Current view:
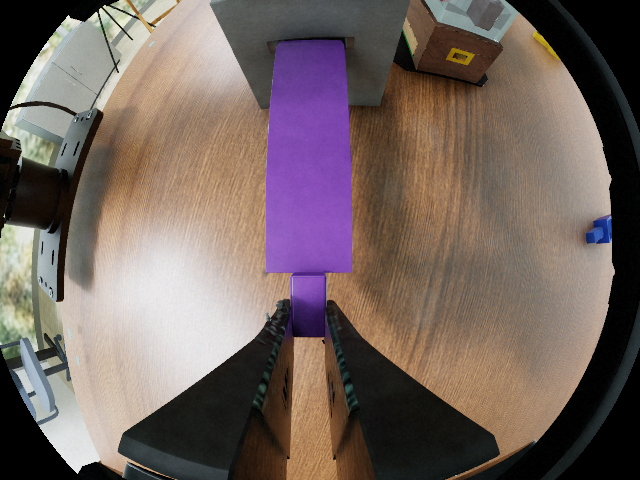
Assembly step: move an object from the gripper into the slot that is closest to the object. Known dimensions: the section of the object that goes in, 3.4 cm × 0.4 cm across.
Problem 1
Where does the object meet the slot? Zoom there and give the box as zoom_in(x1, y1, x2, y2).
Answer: zoom_in(170, 0, 470, 300)
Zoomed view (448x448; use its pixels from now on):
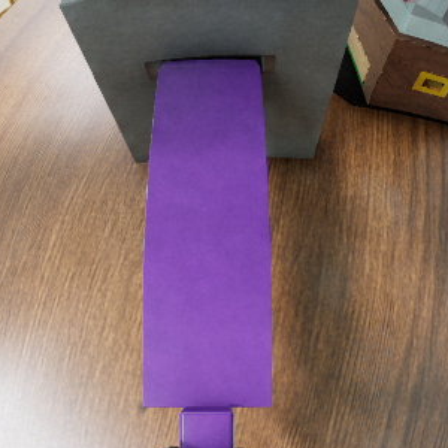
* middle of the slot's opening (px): (210, 65)
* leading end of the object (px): (209, 60)
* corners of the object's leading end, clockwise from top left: (162, 61), (256, 59), (256, 63), (163, 65)
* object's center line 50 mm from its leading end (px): (207, 174)
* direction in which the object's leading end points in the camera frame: [0.00, -1.00, -0.02]
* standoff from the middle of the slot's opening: 0.0017 m
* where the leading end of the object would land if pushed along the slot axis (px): (209, 58)

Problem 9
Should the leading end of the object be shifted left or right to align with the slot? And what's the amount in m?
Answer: right, 0.0002 m

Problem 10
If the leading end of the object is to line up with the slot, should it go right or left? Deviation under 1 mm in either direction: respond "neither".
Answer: neither

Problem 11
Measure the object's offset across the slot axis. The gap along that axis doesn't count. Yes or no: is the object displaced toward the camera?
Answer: Yes

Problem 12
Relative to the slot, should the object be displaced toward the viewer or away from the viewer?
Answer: Away from the viewer

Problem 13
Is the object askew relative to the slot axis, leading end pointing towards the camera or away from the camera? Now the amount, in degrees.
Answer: towards, 5°

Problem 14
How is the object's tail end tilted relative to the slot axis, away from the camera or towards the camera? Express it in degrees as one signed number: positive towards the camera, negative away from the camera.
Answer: -5
